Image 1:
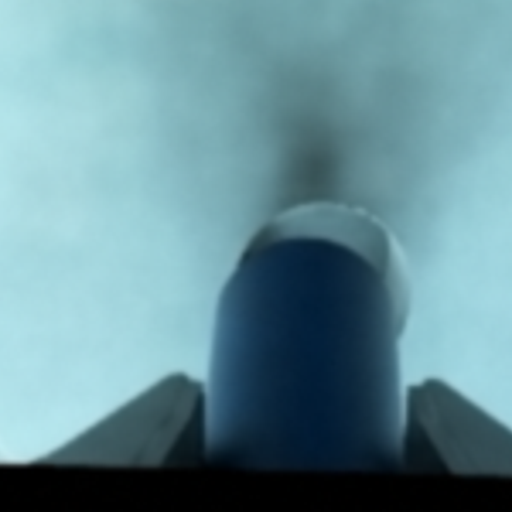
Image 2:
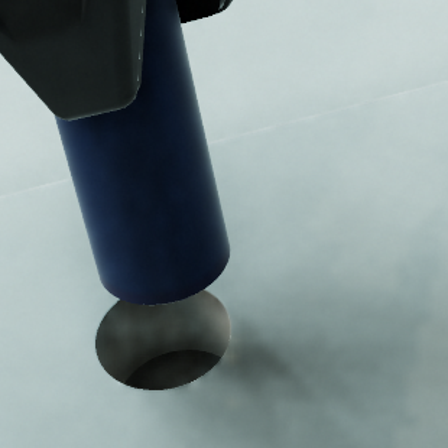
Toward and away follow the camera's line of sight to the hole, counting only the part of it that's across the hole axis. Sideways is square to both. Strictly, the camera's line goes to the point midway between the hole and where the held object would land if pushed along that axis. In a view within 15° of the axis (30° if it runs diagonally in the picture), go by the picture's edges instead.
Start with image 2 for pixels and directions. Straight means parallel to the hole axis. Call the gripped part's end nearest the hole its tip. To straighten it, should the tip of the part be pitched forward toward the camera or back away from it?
The tip should be pitched back away from the camera.
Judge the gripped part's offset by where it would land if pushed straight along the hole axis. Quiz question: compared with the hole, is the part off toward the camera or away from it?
Away from it
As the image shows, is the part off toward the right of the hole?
Yes
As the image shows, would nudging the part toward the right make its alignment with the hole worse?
Yes
